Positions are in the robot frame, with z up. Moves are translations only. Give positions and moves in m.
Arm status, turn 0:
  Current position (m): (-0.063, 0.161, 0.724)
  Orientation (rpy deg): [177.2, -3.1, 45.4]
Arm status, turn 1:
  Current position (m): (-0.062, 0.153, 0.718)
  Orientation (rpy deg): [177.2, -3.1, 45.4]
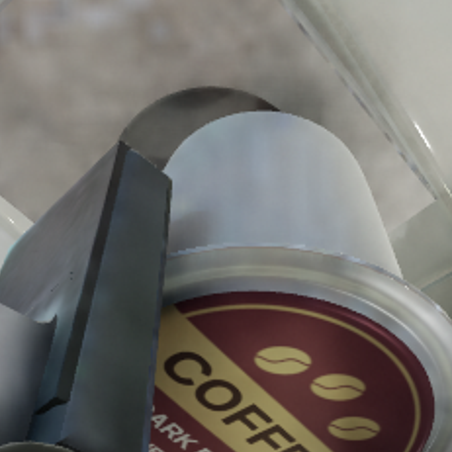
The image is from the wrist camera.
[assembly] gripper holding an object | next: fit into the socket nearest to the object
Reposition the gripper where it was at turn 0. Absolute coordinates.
(-0.063, 0.161, 0.724)
